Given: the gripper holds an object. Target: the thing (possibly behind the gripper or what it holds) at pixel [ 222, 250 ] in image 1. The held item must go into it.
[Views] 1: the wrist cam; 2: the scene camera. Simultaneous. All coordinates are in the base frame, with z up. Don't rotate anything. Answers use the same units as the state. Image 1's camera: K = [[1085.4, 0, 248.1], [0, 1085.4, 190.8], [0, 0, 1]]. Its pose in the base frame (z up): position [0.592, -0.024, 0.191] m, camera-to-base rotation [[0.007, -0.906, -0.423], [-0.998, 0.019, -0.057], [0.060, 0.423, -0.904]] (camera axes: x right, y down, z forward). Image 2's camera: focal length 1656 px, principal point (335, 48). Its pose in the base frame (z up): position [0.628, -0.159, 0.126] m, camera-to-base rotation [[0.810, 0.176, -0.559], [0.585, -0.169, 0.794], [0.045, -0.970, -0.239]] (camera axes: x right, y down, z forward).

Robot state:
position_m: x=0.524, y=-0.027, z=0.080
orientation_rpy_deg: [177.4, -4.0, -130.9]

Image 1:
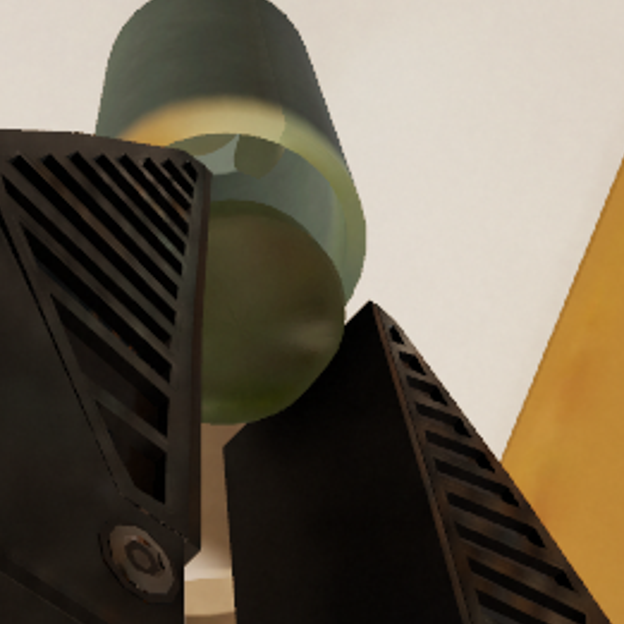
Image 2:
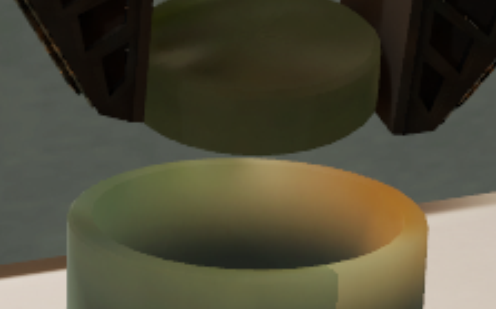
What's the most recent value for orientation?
[177.4, -4.0, -130.9]

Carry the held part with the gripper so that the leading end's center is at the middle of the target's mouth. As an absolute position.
x=0.524, y=-0.027, z=0.067
